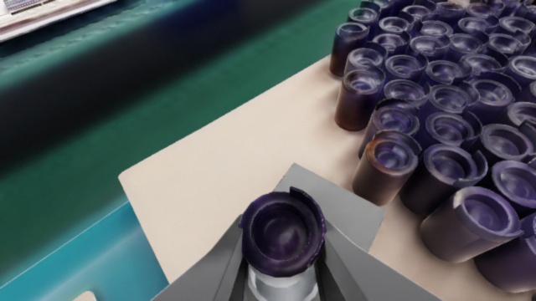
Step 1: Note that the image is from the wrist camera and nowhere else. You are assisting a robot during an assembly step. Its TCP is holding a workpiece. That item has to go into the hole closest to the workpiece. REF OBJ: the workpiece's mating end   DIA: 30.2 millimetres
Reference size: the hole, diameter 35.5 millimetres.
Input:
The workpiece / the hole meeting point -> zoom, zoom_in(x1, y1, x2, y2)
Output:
zoom_in(170, 131, 340, 301)
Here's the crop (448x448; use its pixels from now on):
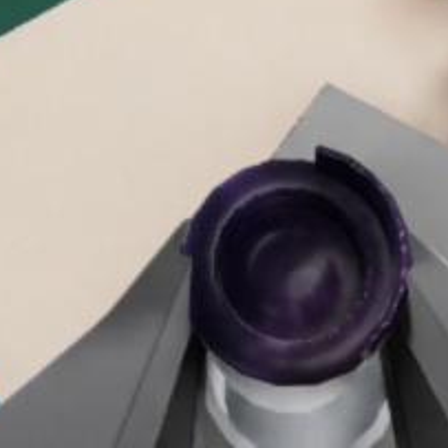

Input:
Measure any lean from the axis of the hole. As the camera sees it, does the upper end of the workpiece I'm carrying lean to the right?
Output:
Yes

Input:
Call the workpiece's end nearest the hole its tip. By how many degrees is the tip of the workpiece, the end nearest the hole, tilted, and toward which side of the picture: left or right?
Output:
2° to the left

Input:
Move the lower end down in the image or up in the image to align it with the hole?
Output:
Down

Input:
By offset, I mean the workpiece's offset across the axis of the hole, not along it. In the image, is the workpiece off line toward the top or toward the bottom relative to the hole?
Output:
Toward the top

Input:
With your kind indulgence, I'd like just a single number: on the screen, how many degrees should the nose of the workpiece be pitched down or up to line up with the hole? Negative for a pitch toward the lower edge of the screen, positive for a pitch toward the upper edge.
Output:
-5°
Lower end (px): (288, 321)
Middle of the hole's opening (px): (300, 354)
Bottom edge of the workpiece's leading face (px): (290, 413)
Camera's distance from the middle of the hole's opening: 14.8 cm
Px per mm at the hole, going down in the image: 5.4
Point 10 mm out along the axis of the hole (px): (299, 342)
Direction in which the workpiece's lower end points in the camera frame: [0.03, 0.52, 0.85]

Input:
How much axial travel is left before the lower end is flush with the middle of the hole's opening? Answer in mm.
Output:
Can't tell exactly from nearly end-on: roughly 3 to 18 mm. A look from the side would settle it.
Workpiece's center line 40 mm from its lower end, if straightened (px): (282, 244)
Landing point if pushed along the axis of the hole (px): (289, 335)
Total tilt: 5°
